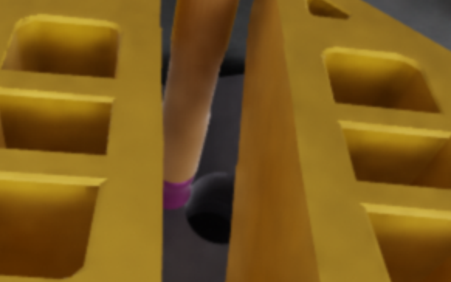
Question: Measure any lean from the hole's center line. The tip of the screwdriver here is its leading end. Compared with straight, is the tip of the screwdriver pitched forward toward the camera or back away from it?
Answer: The tip is pitched forward toward the camera.
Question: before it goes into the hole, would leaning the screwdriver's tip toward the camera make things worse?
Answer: yes
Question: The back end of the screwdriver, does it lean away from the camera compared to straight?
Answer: Yes
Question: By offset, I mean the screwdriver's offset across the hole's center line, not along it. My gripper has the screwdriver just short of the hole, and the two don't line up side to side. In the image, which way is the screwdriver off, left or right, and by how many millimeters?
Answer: Left, 10.0 mm
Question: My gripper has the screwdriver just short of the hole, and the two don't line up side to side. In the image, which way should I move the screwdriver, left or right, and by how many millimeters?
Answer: Right, 10.0 mm
